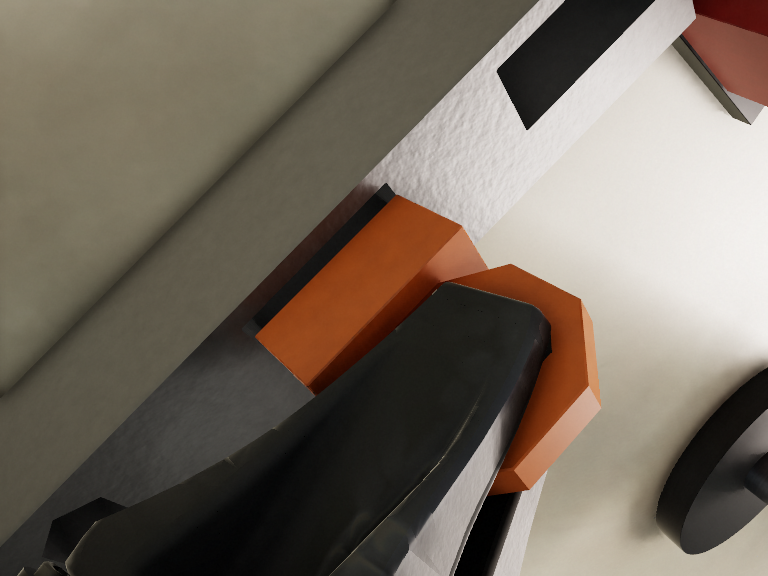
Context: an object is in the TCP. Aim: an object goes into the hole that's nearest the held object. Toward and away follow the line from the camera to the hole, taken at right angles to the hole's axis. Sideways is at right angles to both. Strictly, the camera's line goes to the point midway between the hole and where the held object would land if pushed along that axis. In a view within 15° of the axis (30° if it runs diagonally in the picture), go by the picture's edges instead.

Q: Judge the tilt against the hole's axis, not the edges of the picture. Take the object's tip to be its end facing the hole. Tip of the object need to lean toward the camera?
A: Yes
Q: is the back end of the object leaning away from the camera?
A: no
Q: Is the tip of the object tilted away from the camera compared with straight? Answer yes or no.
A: yes
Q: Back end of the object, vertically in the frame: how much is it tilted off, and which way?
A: 6°, up
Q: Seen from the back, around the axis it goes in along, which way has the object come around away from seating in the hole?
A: Clockwise
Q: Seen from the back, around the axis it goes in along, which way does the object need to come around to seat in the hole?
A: Counterclockwise
